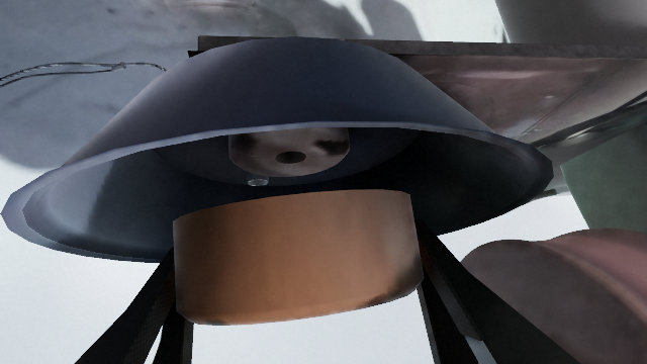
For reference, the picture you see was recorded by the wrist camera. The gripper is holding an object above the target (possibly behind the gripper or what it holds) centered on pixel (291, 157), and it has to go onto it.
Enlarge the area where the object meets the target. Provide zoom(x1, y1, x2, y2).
zoom(70, 24, 410, 364)
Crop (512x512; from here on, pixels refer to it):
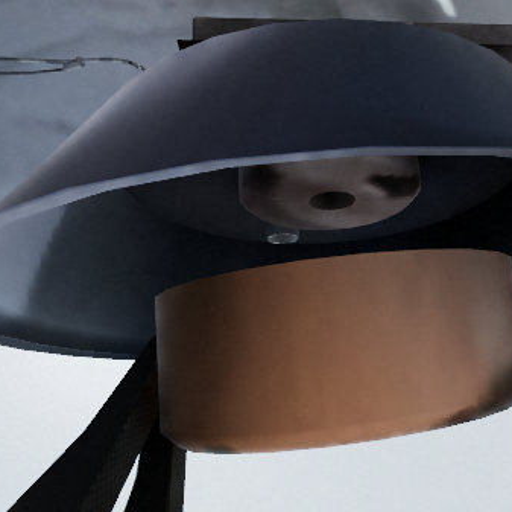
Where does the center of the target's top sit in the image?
[332, 201]
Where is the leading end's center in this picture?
[338, 284]
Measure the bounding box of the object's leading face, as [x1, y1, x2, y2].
[154, 249, 511, 308]
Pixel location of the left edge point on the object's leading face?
[163, 304]
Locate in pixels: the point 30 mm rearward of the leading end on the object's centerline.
[351, 399]
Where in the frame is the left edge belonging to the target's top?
[243, 207]
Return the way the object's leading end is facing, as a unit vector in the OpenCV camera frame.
[-0.12, -0.97, 0.19]
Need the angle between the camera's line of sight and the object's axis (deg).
83 degrees
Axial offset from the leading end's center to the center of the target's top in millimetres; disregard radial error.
27.5 mm
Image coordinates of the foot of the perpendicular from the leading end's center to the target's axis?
[339, 290]
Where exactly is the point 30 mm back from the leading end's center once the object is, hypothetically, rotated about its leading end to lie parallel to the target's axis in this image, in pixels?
[348, 400]
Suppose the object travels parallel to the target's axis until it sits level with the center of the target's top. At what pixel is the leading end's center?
[331, 191]
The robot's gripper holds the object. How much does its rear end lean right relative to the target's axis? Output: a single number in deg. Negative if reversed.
2
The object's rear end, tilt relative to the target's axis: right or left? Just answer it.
Right
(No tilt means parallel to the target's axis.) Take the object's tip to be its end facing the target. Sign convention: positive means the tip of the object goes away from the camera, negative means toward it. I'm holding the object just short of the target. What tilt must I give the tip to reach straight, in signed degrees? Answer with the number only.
8
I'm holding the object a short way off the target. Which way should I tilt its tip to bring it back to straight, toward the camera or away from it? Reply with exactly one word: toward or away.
away
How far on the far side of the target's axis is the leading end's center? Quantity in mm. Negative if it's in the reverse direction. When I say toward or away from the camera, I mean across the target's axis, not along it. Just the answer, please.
-6.8
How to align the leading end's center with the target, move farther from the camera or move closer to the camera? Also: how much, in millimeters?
Farther, 6.8 mm
